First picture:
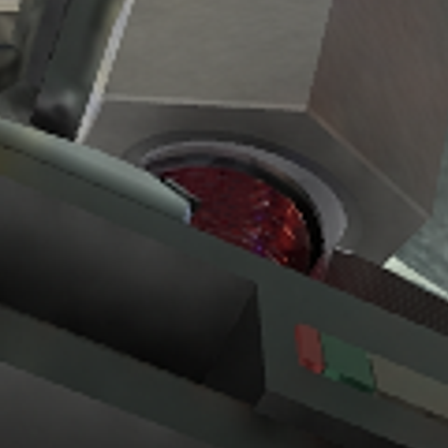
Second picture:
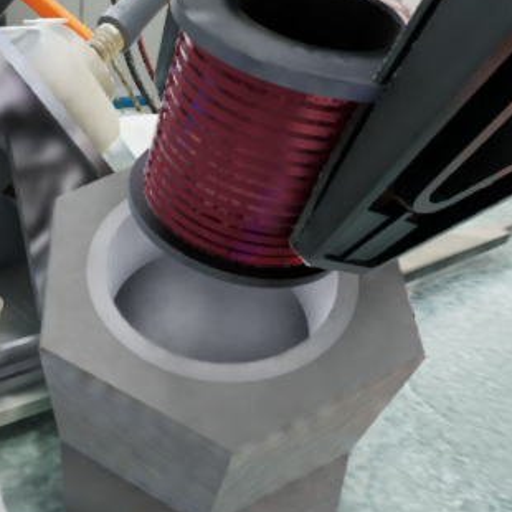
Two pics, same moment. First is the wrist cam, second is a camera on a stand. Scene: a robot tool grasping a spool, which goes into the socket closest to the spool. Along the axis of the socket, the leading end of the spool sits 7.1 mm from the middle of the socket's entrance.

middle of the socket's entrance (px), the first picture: (236, 206)
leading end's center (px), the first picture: (216, 227)
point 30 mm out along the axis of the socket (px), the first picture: (189, 393)
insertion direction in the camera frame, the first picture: [0.22, -0.82, 0.52]
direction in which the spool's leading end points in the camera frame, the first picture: [0.16, -0.69, 0.71]
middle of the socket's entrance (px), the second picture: (217, 265)
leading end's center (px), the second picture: (237, 206)
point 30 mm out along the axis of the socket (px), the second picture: (252, 82)
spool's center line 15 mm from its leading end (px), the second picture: (279, 106)
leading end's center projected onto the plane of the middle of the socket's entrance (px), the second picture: (230, 240)
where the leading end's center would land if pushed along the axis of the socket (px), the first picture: (227, 185)
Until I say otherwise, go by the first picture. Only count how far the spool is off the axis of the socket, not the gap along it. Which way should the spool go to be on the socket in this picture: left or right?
right
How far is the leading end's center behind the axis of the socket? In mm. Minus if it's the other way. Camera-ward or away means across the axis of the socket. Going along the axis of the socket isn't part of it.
-5
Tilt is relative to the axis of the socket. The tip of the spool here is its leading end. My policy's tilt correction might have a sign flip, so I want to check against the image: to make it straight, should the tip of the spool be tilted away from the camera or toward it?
The tip should be tilted toward the camera.
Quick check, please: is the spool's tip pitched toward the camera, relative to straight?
No
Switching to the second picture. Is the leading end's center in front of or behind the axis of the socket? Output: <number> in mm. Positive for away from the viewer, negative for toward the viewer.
5
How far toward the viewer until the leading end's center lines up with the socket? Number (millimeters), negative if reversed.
5
